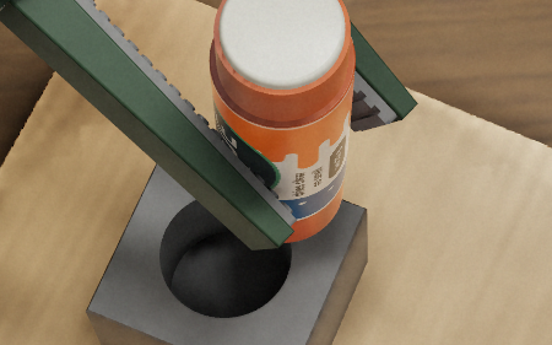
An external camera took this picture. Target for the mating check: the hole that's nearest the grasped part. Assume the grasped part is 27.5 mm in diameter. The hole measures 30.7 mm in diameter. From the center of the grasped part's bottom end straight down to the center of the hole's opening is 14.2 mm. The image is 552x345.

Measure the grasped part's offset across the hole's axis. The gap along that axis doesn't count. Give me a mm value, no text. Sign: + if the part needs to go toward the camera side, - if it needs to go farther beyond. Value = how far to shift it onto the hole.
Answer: 9

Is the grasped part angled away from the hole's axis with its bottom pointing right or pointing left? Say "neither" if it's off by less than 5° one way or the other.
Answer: neither

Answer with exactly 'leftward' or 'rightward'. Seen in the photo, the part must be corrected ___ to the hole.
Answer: leftward

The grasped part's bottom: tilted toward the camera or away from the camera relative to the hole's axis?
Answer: Away

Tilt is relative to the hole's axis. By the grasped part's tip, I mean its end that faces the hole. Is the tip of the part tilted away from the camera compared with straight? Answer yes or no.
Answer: yes
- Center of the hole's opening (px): (225, 254)
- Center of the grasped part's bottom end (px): (283, 185)
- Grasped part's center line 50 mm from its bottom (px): (282, 110)
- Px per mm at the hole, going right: 4.3
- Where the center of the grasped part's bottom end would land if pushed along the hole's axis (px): (285, 207)
